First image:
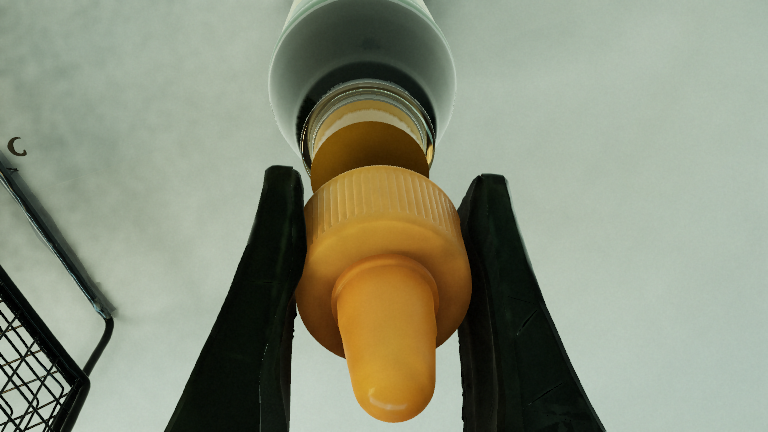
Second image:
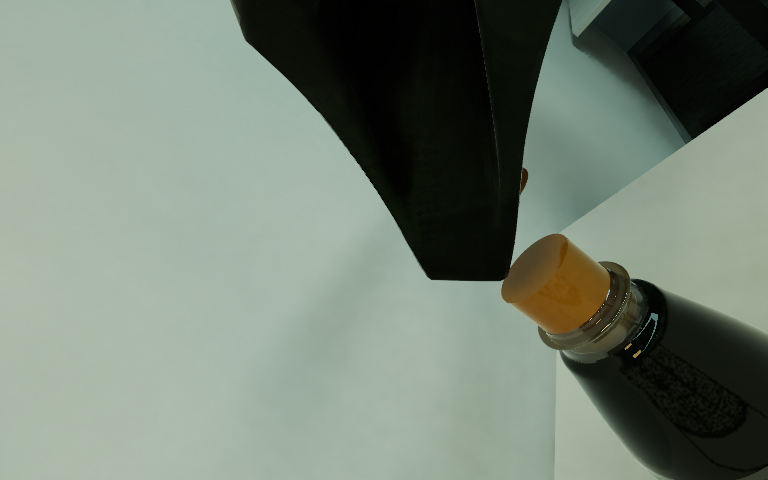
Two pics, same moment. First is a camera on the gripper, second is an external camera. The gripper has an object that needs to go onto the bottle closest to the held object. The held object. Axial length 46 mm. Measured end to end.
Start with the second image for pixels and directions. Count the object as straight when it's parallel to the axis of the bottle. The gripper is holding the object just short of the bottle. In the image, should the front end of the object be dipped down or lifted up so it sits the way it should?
up

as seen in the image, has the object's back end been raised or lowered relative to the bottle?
it's been raised.

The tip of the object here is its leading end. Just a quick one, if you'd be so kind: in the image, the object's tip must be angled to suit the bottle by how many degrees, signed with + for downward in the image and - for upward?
-2.3°

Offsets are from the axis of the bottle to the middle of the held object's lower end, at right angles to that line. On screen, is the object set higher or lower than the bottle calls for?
higher

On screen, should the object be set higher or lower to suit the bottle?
lower
